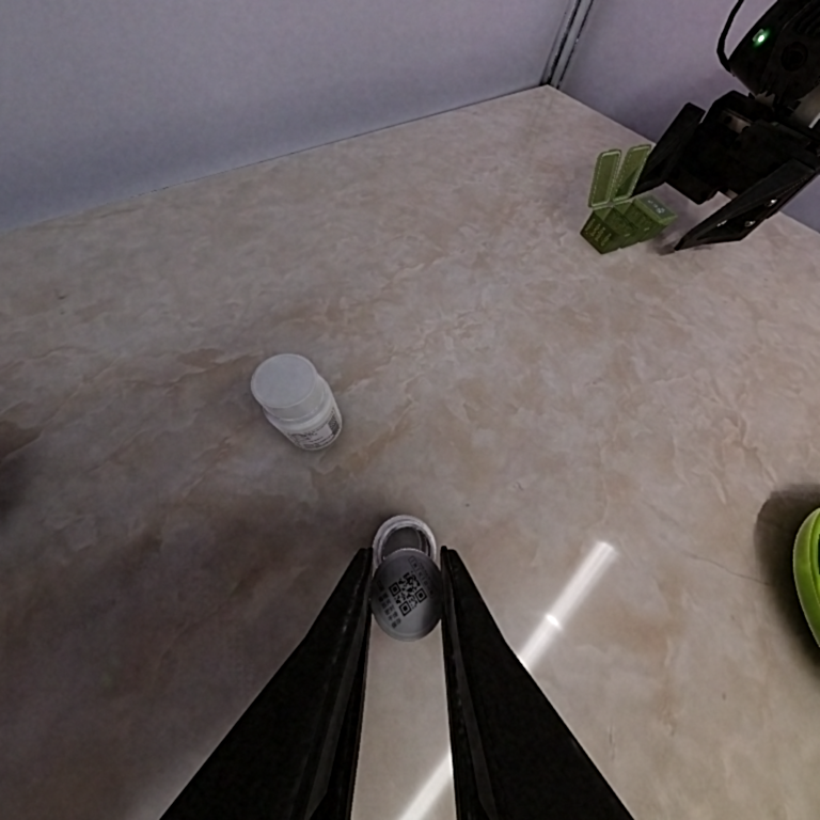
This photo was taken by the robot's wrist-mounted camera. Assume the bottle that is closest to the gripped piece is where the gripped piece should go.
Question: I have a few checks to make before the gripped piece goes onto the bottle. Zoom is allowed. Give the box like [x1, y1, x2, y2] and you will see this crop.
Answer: [290, 470, 520, 700]
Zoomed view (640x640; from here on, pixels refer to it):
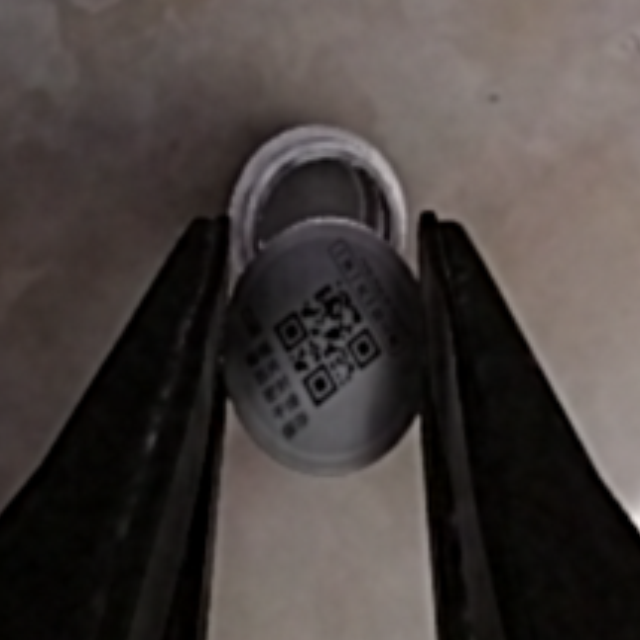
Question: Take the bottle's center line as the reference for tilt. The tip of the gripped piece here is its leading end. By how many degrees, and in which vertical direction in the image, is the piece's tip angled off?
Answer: 6° down
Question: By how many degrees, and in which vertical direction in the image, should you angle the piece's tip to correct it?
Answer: 6° up
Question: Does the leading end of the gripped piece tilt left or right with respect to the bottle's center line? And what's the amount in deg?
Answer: 6° right
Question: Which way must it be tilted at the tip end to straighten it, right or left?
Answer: left
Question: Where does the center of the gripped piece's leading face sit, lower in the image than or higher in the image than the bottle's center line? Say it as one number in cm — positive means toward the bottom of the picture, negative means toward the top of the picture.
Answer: +1.11
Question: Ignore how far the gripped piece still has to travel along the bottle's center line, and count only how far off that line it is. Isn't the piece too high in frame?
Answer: No
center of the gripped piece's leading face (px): (328, 330)
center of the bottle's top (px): (327, 231)
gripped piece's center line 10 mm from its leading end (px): (327, 338)
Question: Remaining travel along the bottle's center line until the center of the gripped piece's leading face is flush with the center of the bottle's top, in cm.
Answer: Can't tell exactly from nearly end-on: roughly 0.00 to 1.30 cm. A look from the side would settle it.
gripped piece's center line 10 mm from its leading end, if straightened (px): (335, 349)
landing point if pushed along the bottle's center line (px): (325, 323)
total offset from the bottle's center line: 1.11 cm
